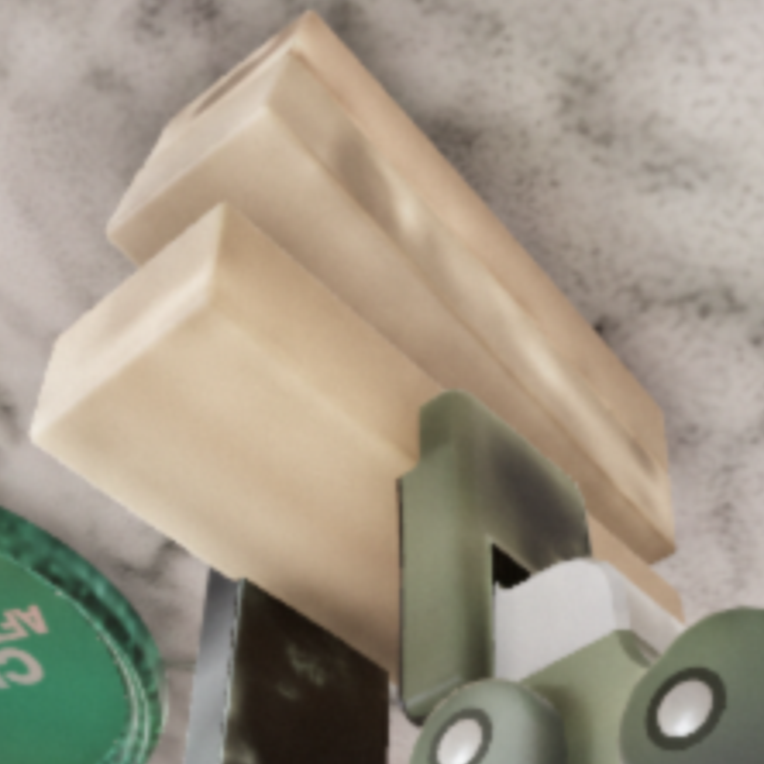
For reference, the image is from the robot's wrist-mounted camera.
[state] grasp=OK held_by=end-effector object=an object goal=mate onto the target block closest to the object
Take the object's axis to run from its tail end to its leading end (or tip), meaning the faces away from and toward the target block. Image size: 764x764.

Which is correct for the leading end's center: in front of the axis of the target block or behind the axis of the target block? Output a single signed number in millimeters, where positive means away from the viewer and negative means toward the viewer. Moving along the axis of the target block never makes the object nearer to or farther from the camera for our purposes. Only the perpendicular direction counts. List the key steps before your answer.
Leading end at (397, 480), target block at (408, 406)
Gap along the axis ≈ 11.0 mm
Pushed straight on, it lands at (406, 417)
Its miss has a component of 10.8 px away from the viewer
Scale that way ≈ 6.87 px/mm
Offset = 10.8 / 6.87 = 1.6 mm
Answer: 1.6

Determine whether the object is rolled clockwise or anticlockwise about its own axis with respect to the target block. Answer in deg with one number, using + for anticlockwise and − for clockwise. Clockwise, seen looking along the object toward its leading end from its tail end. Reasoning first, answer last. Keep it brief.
Across its leading end, its midline runs from (314, 532) to (487, 423)
Matched to the target block, that would run from (312, 531) to (489, 424)
So it's rolled about 1° anticlockwise
Answer: 1

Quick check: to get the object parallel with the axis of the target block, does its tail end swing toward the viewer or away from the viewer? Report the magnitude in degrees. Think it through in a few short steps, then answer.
Leading end at (397, 480)
10 mm back along its center line: (398, 549)
If it were straight, that would be at (388, 544)
The difference has a component of 4.4 px away from the viewer
At about 6.98 px/mm, that's 4.4 / 6.98 = 0.6 mm
Its tail end leans asin(0.6 / 10) = 3° that way, so its leading end points toward the viewer
Answer: 3° toward

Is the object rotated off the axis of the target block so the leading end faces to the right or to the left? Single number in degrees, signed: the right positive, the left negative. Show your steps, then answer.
Leading end at (397, 480)
10 mm back along its center line: (398, 549)
If it were straight, that would be at (388, 544)
The difference has a component of 11.0 px to the right
At about 9.78 px/mm, that's 11.0 / 9.78 = 1.1 mm
Its tail end leans asin(1.1 / 10) = 6° that way, so its leading end points to the left
Answer: -6
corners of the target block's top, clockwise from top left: (95, 234), (265, 99), (683, 554), (517, 636)
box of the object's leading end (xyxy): [53, 195, 681, 677]
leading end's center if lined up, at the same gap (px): (399, 469)
